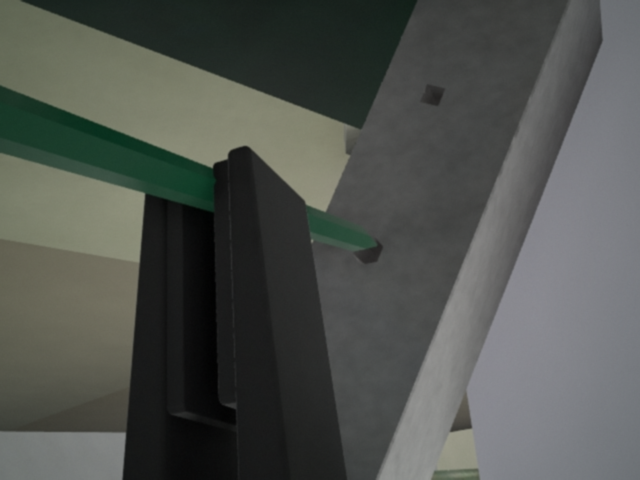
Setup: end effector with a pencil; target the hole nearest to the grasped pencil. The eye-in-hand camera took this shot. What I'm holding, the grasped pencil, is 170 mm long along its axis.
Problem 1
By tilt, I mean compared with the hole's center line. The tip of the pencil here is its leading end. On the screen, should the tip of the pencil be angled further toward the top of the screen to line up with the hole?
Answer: No

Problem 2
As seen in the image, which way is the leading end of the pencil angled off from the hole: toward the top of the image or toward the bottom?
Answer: top

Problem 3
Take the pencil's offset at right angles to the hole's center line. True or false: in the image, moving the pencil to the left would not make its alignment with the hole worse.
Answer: True

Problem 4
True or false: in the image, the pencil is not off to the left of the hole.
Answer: True

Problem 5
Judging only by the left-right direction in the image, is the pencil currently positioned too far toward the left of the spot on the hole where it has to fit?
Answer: No
